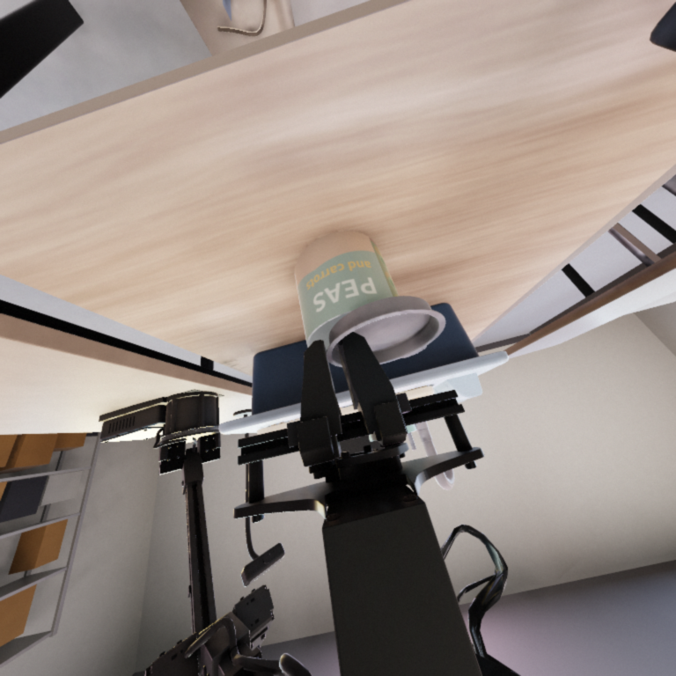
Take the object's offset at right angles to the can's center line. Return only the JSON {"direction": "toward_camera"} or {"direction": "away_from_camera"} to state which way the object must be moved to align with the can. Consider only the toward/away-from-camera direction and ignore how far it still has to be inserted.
{"direction": "away_from_camera"}
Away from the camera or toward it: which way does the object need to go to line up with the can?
away
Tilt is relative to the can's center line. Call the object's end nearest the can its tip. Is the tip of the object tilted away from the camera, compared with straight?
Yes
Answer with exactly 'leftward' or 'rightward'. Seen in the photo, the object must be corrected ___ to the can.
leftward
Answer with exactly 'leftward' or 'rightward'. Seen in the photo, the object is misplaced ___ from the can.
rightward
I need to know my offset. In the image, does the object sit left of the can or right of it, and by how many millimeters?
Right of it, 13.1 mm
